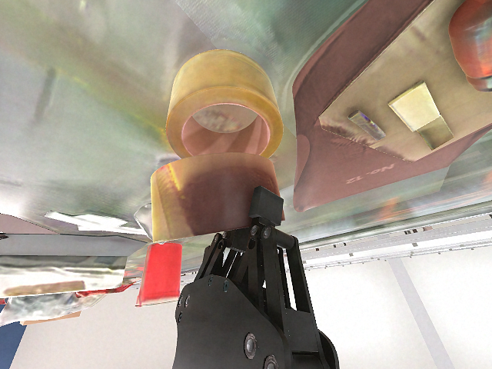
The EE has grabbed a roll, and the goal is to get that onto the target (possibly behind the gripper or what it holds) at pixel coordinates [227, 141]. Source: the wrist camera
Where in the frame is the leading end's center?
[216, 177]
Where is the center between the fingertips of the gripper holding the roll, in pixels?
[257, 198]
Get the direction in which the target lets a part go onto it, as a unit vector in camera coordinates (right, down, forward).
[-0.10, -0.87, 0.49]
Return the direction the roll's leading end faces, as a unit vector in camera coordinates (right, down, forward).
[-0.16, -0.96, 0.23]
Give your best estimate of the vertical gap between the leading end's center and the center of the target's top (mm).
37.0 mm
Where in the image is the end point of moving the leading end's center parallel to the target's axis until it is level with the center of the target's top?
[215, 145]
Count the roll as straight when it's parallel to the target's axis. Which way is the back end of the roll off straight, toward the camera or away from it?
Away from the camera, by 15°.
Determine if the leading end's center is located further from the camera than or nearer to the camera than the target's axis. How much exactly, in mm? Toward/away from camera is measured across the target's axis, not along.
Further, 4.3 mm
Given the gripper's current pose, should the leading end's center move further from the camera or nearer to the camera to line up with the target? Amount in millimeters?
Nearer, 4.3 mm
